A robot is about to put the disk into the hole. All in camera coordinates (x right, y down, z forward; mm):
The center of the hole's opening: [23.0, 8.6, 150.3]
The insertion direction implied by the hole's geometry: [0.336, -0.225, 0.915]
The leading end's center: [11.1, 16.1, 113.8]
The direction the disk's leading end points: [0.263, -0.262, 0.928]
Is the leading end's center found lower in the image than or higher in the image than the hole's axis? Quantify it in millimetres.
Higher, 1.4 mm
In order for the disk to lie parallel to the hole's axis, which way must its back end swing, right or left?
Left
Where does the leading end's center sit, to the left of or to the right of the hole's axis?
Right
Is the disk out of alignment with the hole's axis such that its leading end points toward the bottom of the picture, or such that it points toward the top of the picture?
Up
